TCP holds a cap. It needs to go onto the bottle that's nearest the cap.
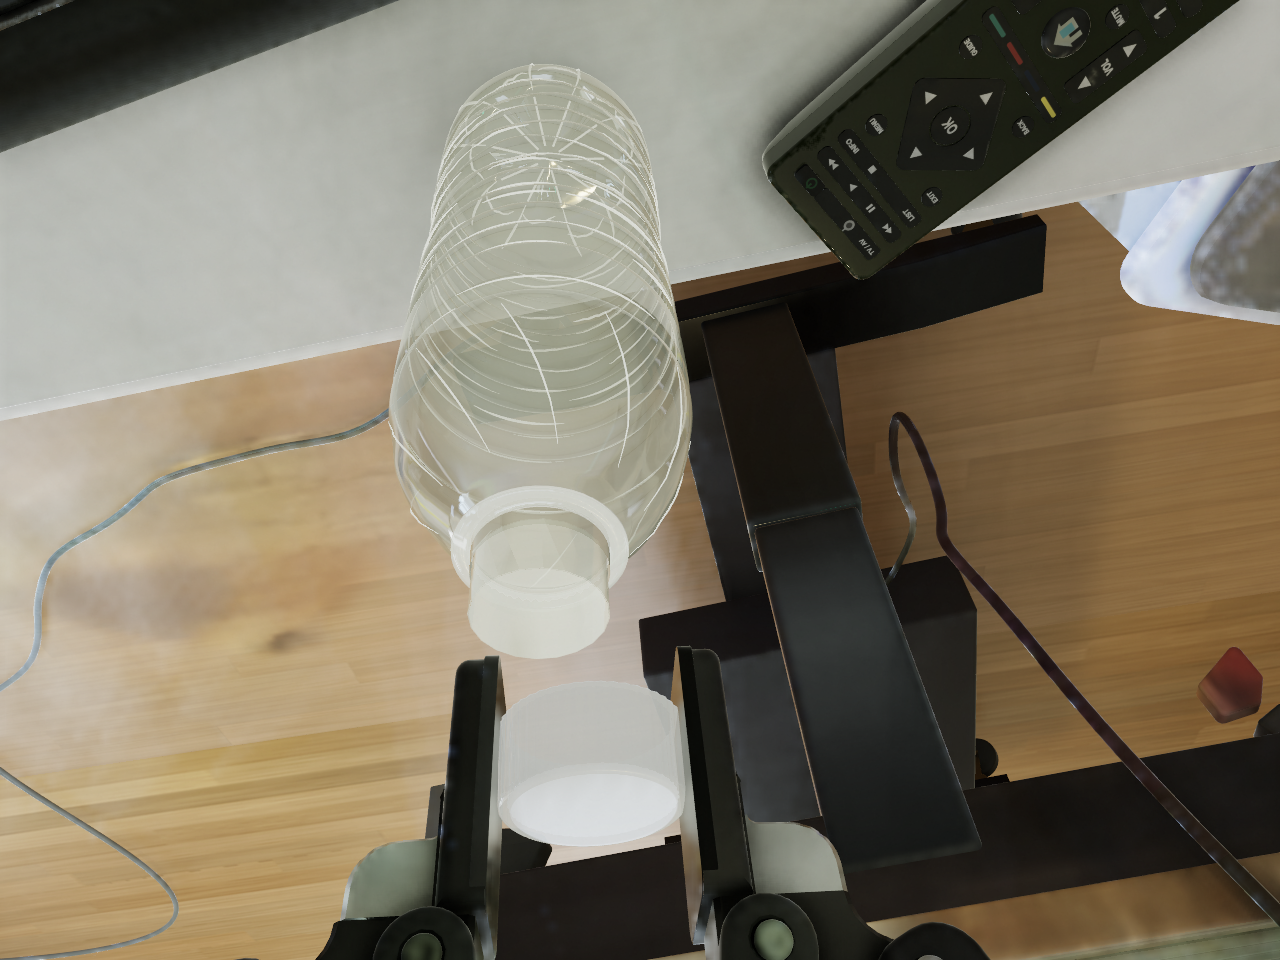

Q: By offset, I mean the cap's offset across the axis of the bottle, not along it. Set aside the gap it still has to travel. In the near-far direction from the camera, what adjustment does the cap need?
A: Move it nearer the camera.
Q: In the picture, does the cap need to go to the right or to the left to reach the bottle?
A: It needs to go to the left.
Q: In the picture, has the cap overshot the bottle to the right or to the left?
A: It has overshot to the right.
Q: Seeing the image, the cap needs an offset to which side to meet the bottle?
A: The left
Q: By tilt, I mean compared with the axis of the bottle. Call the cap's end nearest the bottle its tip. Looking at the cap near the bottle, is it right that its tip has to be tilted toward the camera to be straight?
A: No
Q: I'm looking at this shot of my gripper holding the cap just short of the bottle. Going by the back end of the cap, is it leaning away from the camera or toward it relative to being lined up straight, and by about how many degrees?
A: Away from the camera, 4.8°
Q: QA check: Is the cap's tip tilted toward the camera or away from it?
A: The tip is tilted 4.8° toward the camera.
